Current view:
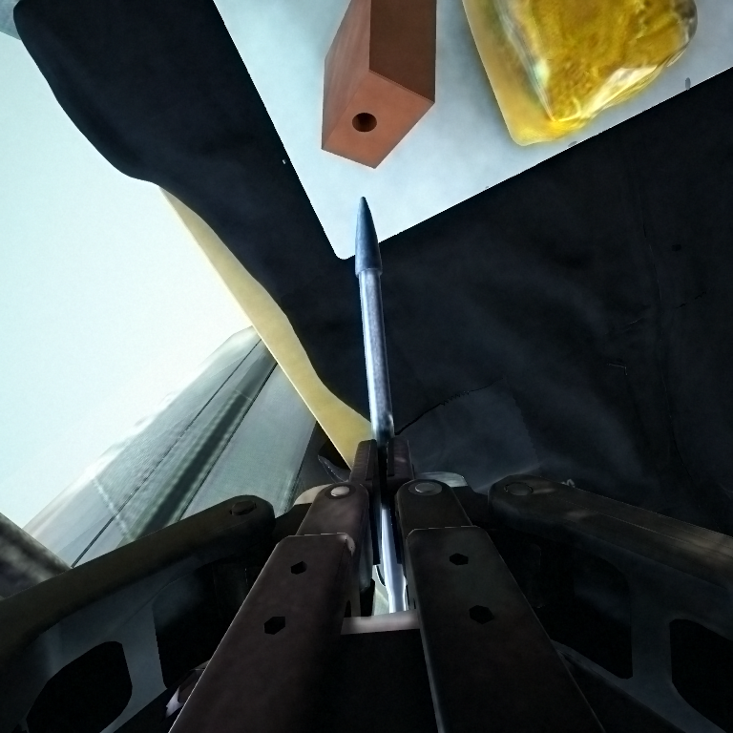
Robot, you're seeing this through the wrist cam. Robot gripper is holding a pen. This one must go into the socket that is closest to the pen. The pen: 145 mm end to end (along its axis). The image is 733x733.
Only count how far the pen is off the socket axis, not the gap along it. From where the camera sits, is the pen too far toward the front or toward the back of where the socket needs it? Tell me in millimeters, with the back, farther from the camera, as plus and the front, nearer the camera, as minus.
+5.5 mm

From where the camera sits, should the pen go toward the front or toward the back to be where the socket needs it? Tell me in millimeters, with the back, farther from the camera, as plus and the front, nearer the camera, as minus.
-5.5 mm

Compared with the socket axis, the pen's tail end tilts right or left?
Right

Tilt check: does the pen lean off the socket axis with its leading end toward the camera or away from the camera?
Away

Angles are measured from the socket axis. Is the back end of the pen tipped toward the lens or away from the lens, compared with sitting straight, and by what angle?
Toward the lens, 4°
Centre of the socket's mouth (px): (364, 122)
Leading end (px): (362, 198)
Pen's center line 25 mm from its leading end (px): (368, 262)
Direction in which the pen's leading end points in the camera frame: [-0.08, -0.99, 0.14]
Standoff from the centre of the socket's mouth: 25.0 mm
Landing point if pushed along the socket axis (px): (364, 133)
